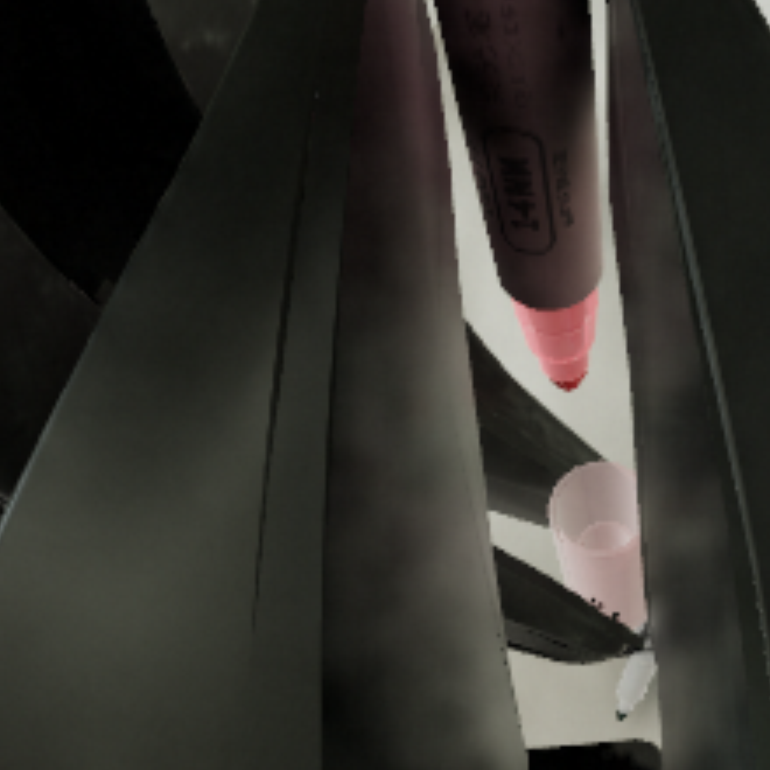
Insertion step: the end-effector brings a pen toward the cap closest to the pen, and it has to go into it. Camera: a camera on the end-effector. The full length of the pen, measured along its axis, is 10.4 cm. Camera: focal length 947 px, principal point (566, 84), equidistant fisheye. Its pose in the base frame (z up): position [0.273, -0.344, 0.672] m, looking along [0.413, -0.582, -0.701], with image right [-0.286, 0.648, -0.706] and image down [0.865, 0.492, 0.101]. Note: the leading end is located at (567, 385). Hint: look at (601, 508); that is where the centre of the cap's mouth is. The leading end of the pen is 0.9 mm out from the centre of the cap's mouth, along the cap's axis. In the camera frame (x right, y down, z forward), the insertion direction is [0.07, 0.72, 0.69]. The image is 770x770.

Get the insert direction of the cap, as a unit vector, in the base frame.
[0.89, 0.00, -0.46]
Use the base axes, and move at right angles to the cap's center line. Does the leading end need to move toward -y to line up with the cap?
No
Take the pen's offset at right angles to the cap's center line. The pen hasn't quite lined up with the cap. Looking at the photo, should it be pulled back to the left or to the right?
It should be pulled back to the right.
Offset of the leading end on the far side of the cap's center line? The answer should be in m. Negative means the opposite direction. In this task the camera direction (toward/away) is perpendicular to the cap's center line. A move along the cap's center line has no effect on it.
0.0169
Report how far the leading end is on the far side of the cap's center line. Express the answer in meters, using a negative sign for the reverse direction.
0.0169
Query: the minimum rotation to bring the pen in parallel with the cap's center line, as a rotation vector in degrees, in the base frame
[0, 0, 0]
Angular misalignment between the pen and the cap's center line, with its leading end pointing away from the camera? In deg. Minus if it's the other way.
0
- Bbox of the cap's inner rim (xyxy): [556, 467, 647, 550]
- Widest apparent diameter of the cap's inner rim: 91 px
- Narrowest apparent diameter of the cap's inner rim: 82 px
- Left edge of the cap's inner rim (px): (555, 514)
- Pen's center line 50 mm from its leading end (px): (526, 110)
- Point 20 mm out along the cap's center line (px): (592, 440)
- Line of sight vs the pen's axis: 28°
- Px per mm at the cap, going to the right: 8.5
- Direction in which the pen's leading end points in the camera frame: [0.07, 0.72, 0.69]
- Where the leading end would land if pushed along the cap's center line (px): (567, 389)
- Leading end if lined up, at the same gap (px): (601, 505)
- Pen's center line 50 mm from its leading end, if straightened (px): (523, 109)
